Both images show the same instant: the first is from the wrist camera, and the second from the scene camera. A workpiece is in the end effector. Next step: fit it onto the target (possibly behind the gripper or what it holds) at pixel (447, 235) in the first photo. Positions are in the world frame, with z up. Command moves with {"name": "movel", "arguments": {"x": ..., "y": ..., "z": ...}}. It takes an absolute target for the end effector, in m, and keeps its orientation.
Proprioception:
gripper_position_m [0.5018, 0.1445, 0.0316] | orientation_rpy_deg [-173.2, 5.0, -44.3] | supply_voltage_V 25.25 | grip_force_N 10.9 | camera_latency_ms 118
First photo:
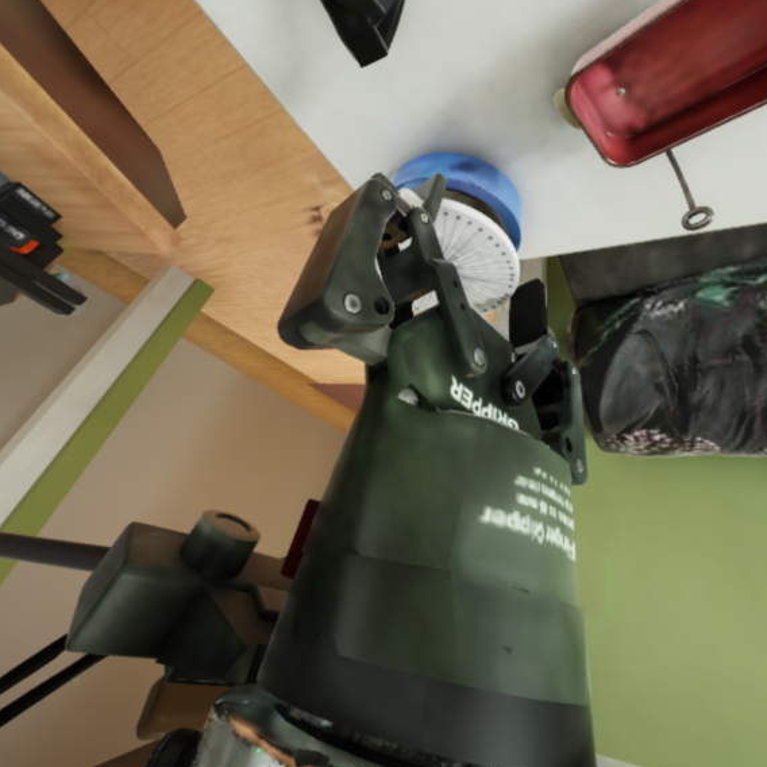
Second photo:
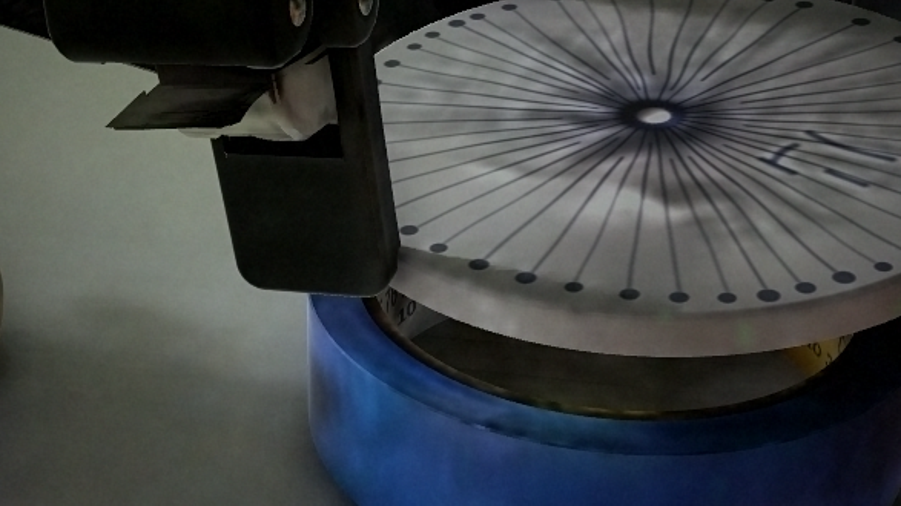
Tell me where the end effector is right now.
[0.5018, 0.1445, 0.0316]

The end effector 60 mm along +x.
{"name": "movel", "arguments": {"x": 0.5618, "y": 0.1445, "z": 0.0316}}
